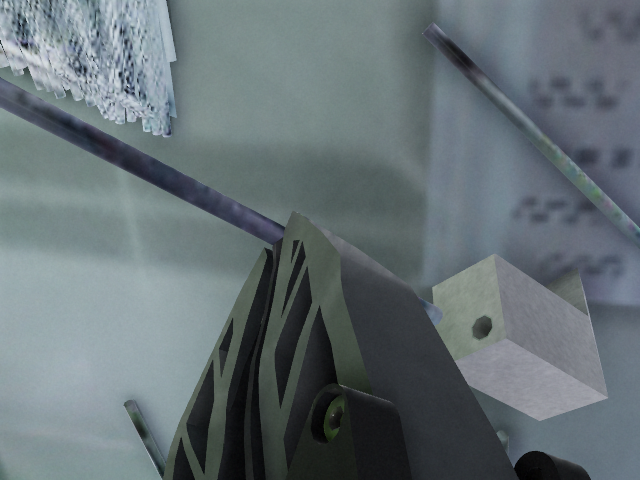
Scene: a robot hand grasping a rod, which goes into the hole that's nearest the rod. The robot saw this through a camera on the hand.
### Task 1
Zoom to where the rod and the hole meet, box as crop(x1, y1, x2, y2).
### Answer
crop(410, 280, 520, 390)
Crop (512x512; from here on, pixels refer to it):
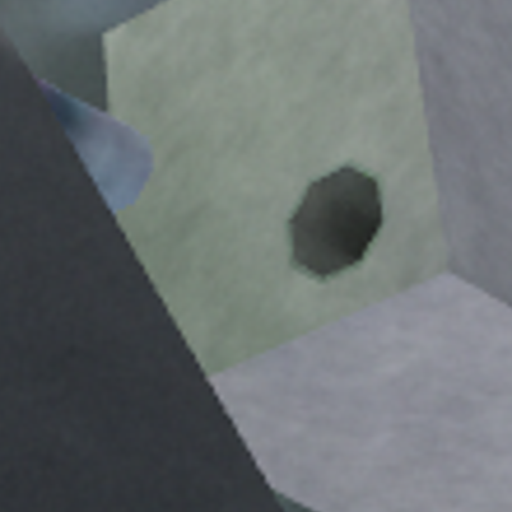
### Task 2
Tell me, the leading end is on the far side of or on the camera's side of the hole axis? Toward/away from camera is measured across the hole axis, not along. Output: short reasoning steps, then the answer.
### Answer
Leading end at x=120, y=171, hole at x=335, y=221
Gap along the axis ≈ 16.6 mm
Pushed straight in, it lands at x=331, y=290
Its miss has a component of 31.1 px towards the camera
Scale that way ≈ 13.79 px/mm
Offset = 31.1 / 13.79 = 2.3 mm
Final answer: Camera's side
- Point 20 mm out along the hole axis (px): x=80, y=73
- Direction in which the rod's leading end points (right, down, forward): [0.80, 0.42, 0.43]
